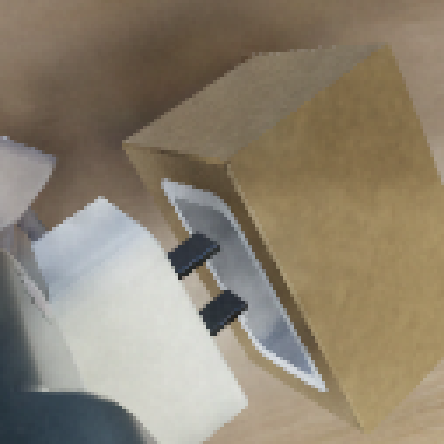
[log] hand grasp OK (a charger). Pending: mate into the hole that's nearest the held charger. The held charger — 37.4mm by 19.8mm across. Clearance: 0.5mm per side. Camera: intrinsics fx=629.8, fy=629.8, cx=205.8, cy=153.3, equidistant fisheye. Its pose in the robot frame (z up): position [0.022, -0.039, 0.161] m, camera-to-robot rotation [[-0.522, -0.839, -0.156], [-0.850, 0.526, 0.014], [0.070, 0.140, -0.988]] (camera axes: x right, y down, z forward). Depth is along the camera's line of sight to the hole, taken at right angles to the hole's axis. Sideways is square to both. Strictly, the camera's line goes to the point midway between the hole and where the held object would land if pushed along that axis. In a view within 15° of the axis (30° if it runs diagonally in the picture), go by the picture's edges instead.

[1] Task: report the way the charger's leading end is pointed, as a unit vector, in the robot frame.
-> [0.00, -0.93, -0.36]
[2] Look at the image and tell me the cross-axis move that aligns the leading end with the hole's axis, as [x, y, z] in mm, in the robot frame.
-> [-9.8, 4.8, -11.8]
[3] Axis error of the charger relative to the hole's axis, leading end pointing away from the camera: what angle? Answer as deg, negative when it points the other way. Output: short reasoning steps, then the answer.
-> If it were straight, the charger would be seen about 74° from end-on
It's seen about 75° from end-on
Its back end leans 75 - 74 = 1° away from the camera, so its leading end points towards the camera
Final answer: -1
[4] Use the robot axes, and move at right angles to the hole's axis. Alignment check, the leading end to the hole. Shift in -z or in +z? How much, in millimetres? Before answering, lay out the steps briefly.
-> Move down in the image ≈ 4.6 mm, along [-0.93, -0.13, 0.33]
Move away from the camera ≈ 15.4 mm, along [-0.36, 0.35, -0.87]
z: 4.6 × 0.33 + 15.4 × -0.87 = -11.9 mm
Final answer: 11.9 mm -z
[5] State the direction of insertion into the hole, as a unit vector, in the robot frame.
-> [0.00, -0.93, -0.37]
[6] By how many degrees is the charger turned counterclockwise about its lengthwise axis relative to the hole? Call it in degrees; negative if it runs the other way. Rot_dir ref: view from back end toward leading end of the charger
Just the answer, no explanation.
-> -9
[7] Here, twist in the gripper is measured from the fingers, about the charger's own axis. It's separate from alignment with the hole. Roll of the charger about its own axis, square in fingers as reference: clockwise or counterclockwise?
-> Clockwise
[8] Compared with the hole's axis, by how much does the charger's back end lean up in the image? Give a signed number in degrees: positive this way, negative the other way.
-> 0
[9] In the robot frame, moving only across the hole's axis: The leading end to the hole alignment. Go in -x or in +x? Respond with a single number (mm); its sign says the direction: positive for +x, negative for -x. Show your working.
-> Move down in the image ≈ 4.6 mm, along [-0.93, -0.13, 0.33]
Move away from the camera ≈ 15.4 mm, along [-0.36, 0.35, -0.87]
x: 4.6 × -0.93 + 15.4 × -0.36 = -9.8 mm
Final answer: -9.8
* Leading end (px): (224,269)
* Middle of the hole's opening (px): (244,289)
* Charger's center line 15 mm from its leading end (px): (148,328)
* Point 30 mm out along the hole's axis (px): (112,392)
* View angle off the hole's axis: 74°
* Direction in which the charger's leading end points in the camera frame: [0.77, -0.54, 0.34]
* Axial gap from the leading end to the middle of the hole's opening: 5.0 mm
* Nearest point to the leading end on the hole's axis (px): (223,305)
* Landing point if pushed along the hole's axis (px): (248,250)
